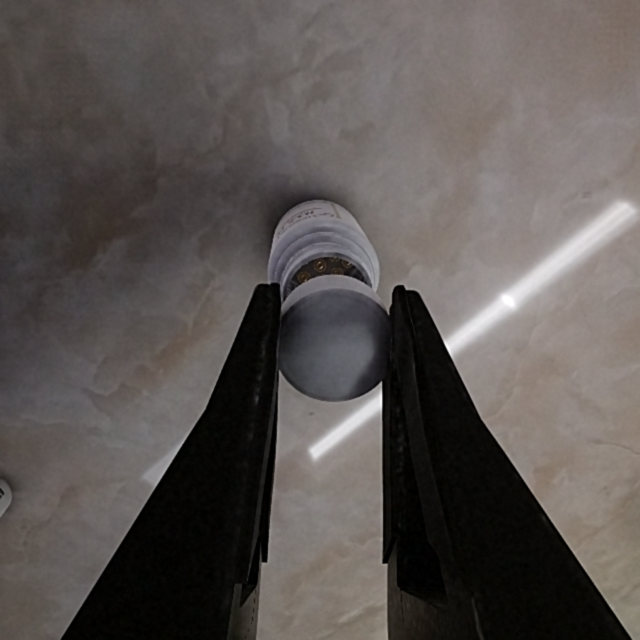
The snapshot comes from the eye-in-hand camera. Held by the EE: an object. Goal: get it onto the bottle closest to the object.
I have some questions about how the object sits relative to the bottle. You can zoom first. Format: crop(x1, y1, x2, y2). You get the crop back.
crop(210, 200, 450, 440)
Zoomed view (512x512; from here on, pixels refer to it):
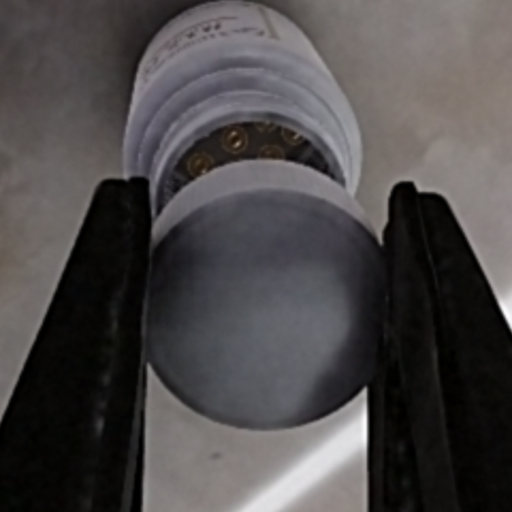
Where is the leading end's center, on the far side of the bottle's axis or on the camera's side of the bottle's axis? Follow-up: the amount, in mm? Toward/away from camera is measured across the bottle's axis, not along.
Far side, 6.0 mm
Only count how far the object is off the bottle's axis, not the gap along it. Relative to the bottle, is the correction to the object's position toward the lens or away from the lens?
Toward the lens
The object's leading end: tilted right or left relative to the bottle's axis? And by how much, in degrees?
Right, 1.0°
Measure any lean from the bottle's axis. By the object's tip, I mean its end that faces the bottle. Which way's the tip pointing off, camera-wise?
Away from the camera.
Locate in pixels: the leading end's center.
x=262, y=275
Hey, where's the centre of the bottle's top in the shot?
x=251, y=206
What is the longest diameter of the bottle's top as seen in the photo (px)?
195 px
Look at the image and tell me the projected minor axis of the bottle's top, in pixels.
180 px
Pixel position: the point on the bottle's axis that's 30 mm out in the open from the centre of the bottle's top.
x=273, y=317
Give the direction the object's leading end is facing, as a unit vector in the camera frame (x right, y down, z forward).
[-0.02, -0.33, 0.94]
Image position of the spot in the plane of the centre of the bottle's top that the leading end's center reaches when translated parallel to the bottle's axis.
x=257, y=250
